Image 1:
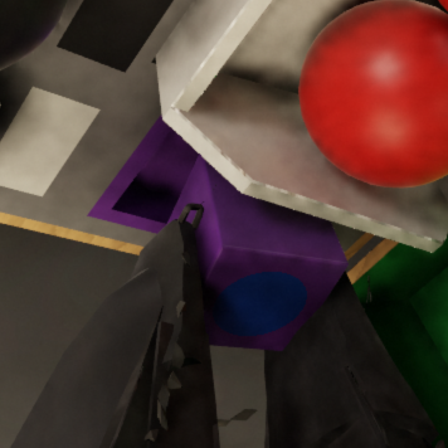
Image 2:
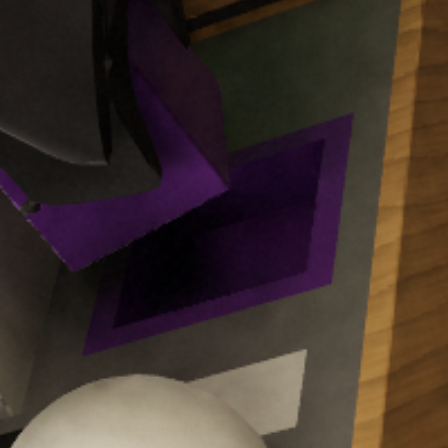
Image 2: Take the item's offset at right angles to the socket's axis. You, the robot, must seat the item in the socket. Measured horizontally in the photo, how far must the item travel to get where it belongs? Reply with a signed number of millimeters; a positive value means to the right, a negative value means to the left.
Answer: +4 mm

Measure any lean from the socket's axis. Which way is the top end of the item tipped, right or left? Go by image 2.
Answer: It's tipped left.

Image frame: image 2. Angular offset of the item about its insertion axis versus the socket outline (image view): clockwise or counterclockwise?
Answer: counterclockwise

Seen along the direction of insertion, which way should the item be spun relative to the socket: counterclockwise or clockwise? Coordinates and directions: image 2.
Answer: It should be spun clockwise.

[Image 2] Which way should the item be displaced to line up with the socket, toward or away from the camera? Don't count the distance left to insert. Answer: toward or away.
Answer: toward

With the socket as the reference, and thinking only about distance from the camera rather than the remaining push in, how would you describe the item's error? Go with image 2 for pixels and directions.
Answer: Further from the camera than the target
